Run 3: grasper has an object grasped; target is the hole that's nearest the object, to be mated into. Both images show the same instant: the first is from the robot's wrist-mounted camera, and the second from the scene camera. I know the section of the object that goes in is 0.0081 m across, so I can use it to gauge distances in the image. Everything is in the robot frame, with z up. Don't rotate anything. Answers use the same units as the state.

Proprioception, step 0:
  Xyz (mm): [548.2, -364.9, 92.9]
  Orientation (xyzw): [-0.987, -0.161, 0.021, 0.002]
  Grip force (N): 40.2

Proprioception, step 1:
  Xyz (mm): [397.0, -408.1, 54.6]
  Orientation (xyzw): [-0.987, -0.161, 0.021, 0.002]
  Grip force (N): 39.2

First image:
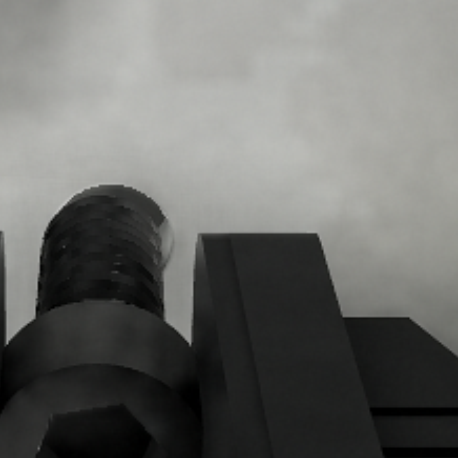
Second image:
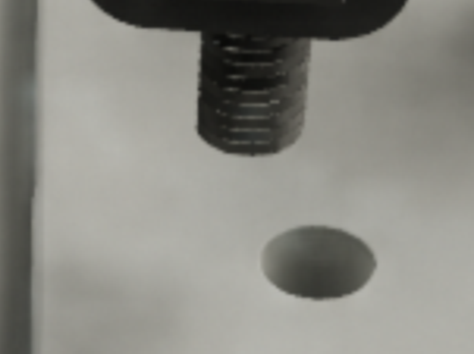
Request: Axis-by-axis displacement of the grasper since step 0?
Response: [-151.2, -43.2, -38.3]

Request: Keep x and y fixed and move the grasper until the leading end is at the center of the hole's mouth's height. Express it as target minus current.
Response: [0.0, 0.0, -14.2]
